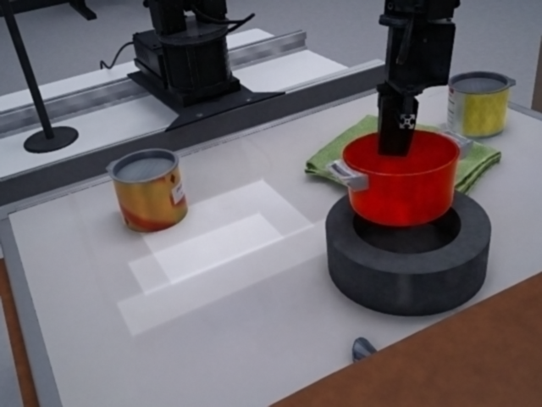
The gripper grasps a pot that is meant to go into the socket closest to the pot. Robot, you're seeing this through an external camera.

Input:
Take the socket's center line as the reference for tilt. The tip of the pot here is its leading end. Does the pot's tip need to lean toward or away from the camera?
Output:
It needs to lean away from the camera.

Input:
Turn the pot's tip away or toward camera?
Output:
away

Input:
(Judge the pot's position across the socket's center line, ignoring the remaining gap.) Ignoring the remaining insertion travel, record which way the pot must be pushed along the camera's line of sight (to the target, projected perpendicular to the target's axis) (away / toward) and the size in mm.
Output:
Toward, 9.4 mm

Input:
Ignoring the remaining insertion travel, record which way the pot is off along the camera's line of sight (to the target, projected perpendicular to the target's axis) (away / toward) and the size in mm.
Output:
Away, 9.4 mm

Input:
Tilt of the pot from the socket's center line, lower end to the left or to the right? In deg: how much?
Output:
1° right
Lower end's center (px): (400, 203)
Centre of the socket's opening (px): (405, 221)
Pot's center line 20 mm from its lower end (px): (400, 181)
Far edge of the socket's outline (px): (406, 193)
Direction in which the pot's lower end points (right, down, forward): [0.11, 0.87, 0.48]
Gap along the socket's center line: 10.9 mm
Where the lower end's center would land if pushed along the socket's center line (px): (400, 214)
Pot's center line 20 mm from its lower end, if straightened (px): (400, 182)
